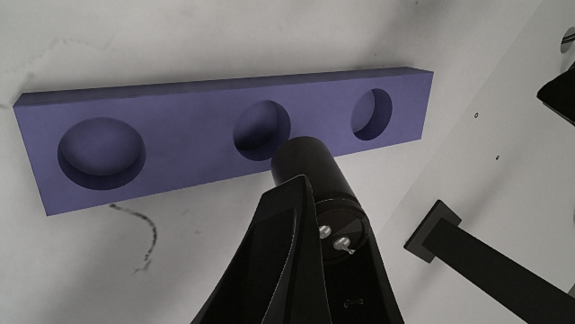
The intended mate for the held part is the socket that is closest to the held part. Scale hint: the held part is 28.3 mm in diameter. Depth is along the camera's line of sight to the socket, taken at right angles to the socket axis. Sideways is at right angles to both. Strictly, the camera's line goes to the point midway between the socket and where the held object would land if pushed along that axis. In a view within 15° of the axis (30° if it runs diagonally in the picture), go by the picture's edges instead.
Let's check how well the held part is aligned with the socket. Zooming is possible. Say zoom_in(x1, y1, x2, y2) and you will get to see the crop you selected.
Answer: zoom_in(160, 30, 430, 300)
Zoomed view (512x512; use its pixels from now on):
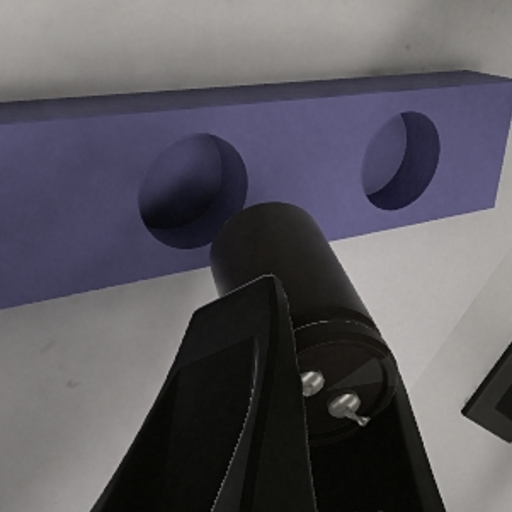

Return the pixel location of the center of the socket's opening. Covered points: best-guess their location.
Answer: [195, 193]

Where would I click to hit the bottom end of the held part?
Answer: [265, 250]

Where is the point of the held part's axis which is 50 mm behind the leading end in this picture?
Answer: [328, 399]

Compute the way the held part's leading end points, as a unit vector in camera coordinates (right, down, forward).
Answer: [-0.20, -0.54, 0.82]

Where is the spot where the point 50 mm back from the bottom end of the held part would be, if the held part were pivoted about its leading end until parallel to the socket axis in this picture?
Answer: [403, 350]

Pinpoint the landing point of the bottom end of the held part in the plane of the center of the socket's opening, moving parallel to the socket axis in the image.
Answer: [216, 214]

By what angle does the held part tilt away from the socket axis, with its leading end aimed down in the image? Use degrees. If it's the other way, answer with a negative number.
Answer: -18

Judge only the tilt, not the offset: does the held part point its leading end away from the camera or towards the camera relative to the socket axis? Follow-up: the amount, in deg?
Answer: Away, 7 deg

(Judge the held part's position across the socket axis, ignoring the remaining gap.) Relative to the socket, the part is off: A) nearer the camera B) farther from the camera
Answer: B

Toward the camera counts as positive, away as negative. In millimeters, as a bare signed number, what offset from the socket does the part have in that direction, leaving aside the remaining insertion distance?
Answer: -9.7
